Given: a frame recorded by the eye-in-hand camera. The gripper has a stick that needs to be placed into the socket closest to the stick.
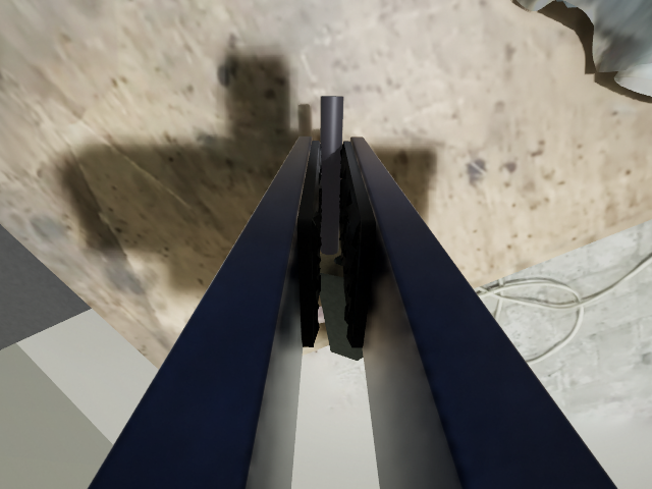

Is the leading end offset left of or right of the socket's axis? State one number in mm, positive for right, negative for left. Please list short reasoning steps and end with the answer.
Leading end at (329, 250), socket at (343, 259)
Gap along the axis ≈ 3.1 mm
Pushed straight in, it lands at (330, 258)
Its miss has a component of 12.7 px left
Scale that way ≈ 3.06 px/mm
Offset = 12.7 / 3.06 = 4.2 mm
Answer: -4.2
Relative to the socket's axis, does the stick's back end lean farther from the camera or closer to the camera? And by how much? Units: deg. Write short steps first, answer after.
Leading end at (329, 250)
30 mm back along its center line: (331, 156)
If it were straight, that would be at (314, 157)
The difference has a component of 0.3 px closer to the camera
At about 0.73 px/mm, that's 0.3 / 0.73 = 0.4 mm
Its back end leans asin(0.4 / 30) = 1° that way, so its leading end points farther from the camera
Answer: Closer, 1 deg
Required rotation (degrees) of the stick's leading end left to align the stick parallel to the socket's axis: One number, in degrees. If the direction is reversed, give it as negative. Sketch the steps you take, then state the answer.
Leading end at (329, 250)
30 mm back along its center line: (331, 156)
If it were straight, that would be at (314, 157)
The difference has a component of 16.5 px right
At about 3.59 px/mm, that's 16.5 / 3.59 = 4.6 mm
Its back end leans asin(4.6 / 30) = 9° that way, so its leading end points left
Answer: -9
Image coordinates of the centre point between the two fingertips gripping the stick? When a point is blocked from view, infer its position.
(330, 183)
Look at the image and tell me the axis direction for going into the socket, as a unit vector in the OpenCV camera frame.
[0.14, 0.88, 0.46]
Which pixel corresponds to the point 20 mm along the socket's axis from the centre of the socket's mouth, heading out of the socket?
(335, 201)
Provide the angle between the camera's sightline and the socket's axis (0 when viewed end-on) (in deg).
59 deg
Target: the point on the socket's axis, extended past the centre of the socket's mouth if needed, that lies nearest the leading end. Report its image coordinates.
(342, 251)
